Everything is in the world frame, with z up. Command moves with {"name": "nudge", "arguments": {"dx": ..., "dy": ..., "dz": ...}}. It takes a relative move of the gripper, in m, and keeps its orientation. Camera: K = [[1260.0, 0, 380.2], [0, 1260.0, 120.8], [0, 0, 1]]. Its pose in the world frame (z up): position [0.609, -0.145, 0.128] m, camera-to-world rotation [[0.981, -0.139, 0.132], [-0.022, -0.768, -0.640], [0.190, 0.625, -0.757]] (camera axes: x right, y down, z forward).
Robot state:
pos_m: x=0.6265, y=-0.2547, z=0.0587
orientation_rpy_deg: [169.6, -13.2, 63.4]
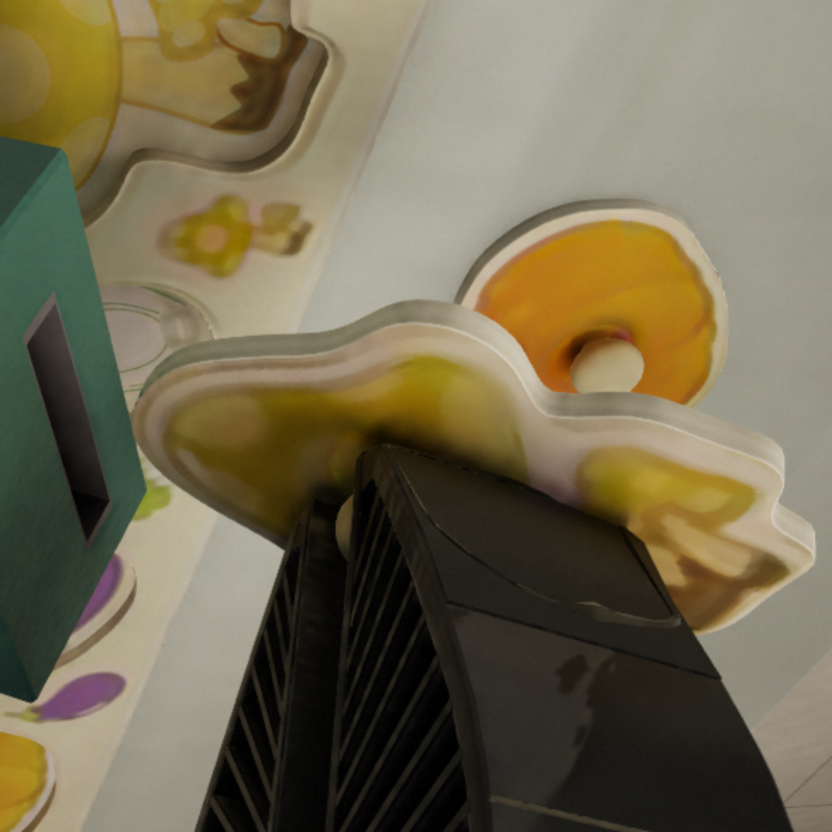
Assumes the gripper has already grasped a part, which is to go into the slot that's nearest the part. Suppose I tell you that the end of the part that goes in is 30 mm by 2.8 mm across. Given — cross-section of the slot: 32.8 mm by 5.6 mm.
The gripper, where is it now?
x=0.6265, y=-0.2547, z=0.0587

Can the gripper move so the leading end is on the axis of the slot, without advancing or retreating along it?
{"name": "nudge", "arguments": {"dx": -0.0016, "dy": 0.0009, "dz": 0.0029}}
